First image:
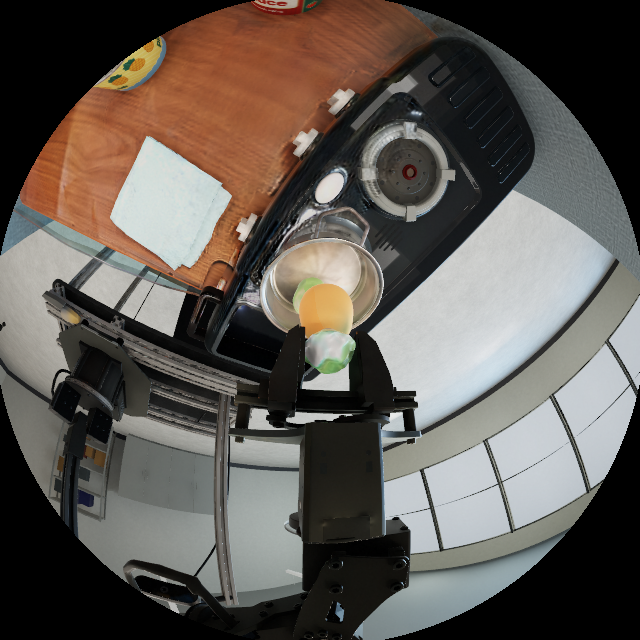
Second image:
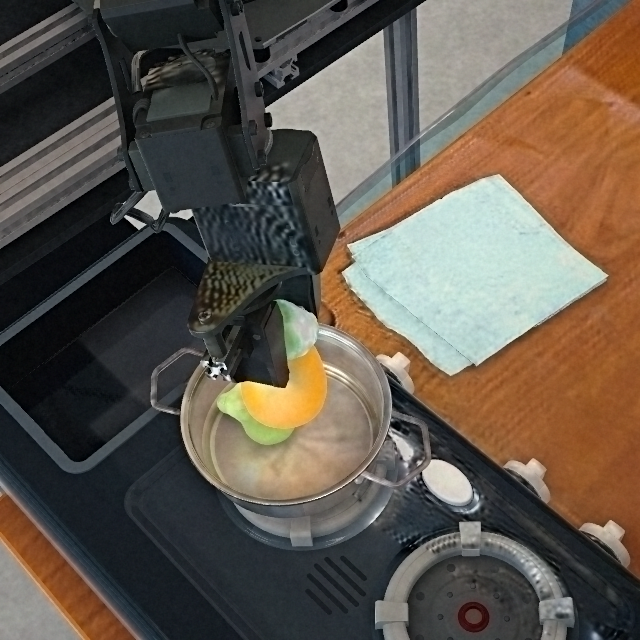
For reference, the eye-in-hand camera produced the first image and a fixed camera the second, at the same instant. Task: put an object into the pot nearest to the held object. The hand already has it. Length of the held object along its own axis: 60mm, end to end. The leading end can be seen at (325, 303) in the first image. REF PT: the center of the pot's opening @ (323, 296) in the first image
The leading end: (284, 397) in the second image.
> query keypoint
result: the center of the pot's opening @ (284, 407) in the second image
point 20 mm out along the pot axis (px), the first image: (327, 313)
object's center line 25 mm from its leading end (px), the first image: (327, 325)
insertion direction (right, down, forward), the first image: [-0.13, -0.69, 0.71]
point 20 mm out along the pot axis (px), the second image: (279, 385)
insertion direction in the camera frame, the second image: [0.09, 0.57, 0.81]
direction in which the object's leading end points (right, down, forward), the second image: [0.01, 0.66, 0.75]
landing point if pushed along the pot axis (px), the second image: (287, 408)
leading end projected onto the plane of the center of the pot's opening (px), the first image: (323, 295)
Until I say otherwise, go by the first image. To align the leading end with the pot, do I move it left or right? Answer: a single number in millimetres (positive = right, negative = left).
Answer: -0.3
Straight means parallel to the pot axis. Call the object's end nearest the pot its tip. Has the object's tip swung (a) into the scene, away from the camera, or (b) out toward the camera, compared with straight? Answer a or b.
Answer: a
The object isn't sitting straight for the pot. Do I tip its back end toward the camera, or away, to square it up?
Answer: Away
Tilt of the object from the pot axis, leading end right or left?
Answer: right
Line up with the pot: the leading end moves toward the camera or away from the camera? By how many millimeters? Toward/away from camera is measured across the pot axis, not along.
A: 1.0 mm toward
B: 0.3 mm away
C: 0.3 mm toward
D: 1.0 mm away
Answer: D
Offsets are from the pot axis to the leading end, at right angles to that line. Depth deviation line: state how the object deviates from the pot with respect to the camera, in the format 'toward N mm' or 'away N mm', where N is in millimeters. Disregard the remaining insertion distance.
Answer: toward 1.0 mm
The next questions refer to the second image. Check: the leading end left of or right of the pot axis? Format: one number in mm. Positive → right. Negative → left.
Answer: 0.9
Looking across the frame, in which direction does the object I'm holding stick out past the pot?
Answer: To the right.
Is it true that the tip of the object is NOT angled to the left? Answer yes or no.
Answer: no
